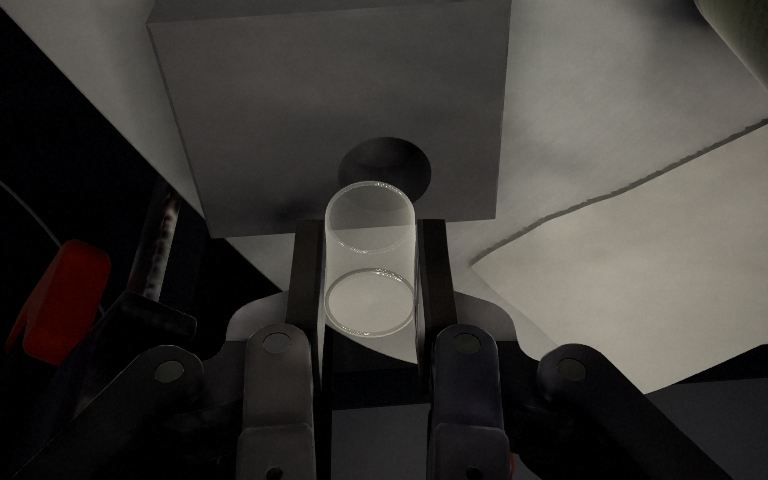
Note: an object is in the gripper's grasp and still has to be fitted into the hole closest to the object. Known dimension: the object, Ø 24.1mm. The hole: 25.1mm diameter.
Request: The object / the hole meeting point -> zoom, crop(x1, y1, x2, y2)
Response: crop(270, 40, 560, 330)
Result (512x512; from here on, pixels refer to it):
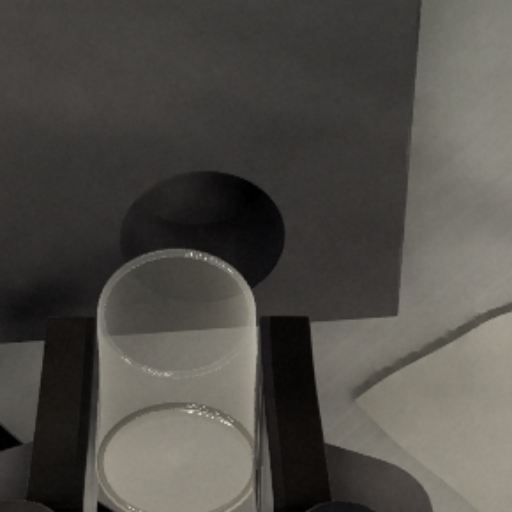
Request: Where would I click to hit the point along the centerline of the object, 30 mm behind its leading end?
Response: (178, 448)
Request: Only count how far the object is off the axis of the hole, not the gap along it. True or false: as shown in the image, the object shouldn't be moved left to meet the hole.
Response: True
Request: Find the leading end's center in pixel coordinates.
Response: (176, 314)
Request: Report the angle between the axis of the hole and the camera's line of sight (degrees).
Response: 38 deg
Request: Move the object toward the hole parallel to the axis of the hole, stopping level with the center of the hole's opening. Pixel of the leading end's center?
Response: (175, 285)
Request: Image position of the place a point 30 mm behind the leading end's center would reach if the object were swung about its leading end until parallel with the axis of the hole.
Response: (183, 461)
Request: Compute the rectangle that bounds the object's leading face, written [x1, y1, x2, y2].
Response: [97, 248, 254, 375]
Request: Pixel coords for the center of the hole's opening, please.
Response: (202, 240)
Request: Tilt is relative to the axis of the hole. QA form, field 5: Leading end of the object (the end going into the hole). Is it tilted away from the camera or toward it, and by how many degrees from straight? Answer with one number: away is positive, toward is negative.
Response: 5°
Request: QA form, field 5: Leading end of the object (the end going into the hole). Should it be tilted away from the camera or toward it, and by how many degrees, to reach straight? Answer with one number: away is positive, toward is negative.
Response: -5°
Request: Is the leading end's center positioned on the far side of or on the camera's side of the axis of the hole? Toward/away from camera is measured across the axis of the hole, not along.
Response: Far side
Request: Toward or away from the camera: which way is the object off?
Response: Away from the camera
